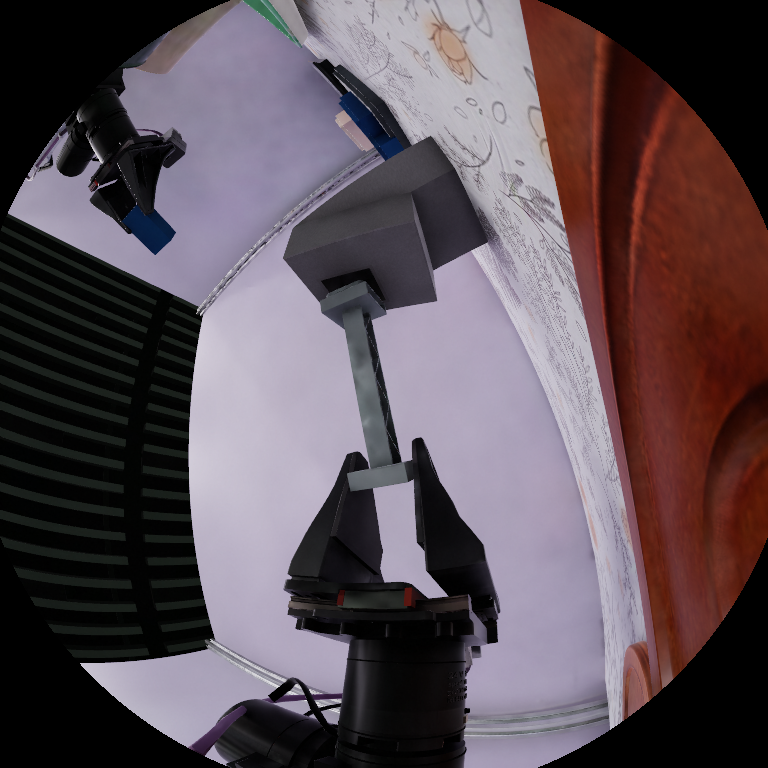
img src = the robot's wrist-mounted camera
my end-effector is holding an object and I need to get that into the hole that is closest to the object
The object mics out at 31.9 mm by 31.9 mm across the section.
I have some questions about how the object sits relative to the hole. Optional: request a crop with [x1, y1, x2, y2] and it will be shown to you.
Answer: [240, 240, 520, 520]
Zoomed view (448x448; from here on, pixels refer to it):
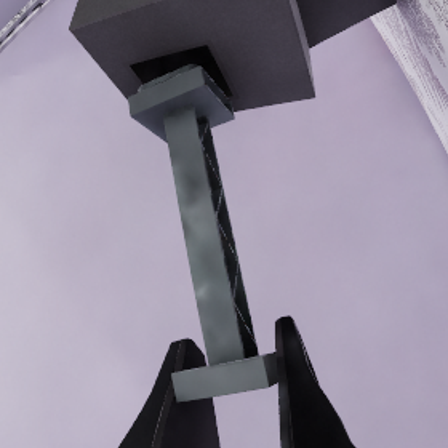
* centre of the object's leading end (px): x=179, y=89
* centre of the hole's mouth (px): x=183, y=80
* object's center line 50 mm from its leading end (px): x=200, y=200
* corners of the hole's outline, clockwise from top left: x=129, y=65, x=207, y=44, x=233, y=96, x=163, y=111
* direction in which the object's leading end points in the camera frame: [-0.20, -0.94, 0.27]
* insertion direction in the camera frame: [0.00, -0.93, 0.37]
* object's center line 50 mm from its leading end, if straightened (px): x=172, y=197
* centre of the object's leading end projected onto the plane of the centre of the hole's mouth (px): x=180, y=79

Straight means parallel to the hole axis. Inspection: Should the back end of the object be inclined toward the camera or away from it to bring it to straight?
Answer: The back end should be inclined 4° toward the camera.

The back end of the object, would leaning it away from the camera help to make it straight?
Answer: No

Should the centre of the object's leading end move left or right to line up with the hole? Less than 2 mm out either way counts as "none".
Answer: none

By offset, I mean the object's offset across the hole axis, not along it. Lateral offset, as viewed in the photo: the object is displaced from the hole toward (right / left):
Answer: Left

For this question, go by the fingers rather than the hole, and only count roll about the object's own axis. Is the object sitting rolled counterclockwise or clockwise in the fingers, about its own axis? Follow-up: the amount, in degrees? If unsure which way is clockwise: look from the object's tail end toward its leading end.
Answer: counterclockwise, 2°

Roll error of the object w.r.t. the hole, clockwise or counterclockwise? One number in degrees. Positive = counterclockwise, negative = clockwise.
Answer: 4

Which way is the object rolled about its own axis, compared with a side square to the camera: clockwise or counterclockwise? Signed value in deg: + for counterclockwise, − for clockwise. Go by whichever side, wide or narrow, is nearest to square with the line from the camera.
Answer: 21

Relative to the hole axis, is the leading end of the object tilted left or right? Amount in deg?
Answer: left, 12°

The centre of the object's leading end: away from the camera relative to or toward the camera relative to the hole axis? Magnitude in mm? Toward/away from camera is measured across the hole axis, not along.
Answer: 0 mm
